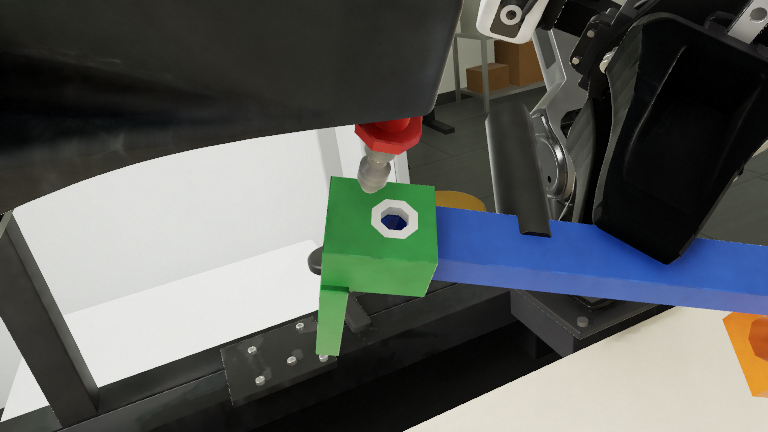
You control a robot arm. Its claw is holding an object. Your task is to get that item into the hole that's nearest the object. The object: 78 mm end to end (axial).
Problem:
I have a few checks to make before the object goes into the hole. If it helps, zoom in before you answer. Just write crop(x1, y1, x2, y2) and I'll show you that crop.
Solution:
crop(250, 90, 490, 330)
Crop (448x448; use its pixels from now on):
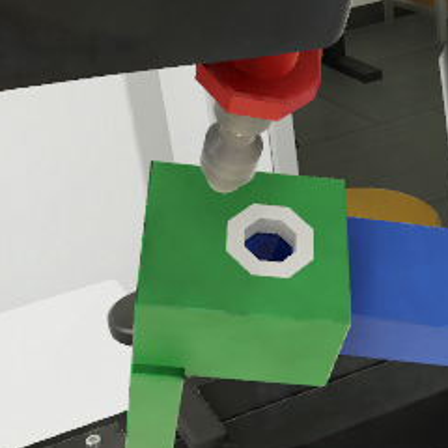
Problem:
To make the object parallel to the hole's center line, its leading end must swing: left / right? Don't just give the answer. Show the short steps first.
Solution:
Leading end at (222, 181)
10 mm back along its center line: (238, 126)
If it were straight, that would be at (232, 118)
The difference has a component of 7.9 px right
At about 10.08 px/mm, that's 7.9 / 10.08 = 0.8 mm
Its back end leans asin(0.8 / 10) = 5° that way, so its leading end points left
Final answer: right
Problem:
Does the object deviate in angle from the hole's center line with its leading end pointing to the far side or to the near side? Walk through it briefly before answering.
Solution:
If it were straight, the object would be seen about 39° from end-on
It's seen about 35° from end-on
Its back end leans 39 - 35 = 4° to the near side, so its leading end points to the far side
Final answer: far side
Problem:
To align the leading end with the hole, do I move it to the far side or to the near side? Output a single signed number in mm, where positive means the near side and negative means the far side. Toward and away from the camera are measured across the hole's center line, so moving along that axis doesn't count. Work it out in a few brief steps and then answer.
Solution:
Leading end at (222, 181), hole at (270, 240)
Gap along the axis ≈ 17.2 mm
Pushed straight in, it lands at (208, 270)
Its miss has a component of 41.5 px to the near side
Scale that way ≈ 6.59 px/mm
Offset = 41.5 / 6.59 = 6.3 mm
Final answer: -6.3
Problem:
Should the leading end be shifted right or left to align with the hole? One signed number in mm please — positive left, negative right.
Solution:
-6.8
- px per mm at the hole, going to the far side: 6.4
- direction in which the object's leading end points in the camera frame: [-0.19, 0.50, 0.85]
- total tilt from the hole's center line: 6°
